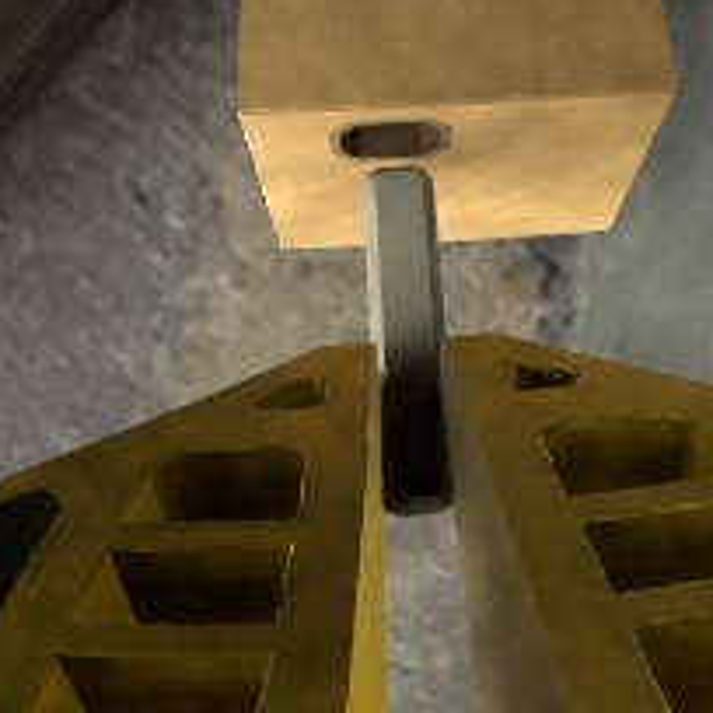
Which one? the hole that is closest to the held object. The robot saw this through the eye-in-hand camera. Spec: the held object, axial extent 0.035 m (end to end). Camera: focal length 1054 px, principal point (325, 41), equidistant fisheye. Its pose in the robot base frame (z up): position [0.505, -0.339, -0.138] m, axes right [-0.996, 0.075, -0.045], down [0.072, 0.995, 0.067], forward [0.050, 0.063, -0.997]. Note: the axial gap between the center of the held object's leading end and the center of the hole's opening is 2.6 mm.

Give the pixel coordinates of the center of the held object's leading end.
(396, 171)

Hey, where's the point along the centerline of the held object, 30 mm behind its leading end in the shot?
(415, 462)

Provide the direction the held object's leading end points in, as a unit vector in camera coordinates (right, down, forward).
[-0.03, -0.84, 0.54]

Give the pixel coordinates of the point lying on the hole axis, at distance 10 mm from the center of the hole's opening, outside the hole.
(395, 232)

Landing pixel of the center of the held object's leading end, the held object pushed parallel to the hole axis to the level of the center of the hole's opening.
(395, 148)

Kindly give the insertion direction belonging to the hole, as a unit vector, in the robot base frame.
[-0.02, -0.83, -0.56]

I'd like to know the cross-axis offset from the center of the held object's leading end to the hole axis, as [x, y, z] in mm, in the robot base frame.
[0.4, -1.1, 1.6]

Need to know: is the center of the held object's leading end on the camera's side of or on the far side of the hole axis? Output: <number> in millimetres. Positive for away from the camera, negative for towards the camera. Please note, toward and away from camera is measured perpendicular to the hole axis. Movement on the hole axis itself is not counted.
2.0

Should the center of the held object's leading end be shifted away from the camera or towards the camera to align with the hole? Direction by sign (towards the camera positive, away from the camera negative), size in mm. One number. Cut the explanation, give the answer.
2.0

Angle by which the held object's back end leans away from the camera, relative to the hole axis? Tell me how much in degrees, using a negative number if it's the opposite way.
-1.9

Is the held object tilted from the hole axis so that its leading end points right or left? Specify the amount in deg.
left, 0.8 degrees

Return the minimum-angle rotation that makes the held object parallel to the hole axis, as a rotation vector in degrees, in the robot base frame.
[-2, 0, -1]
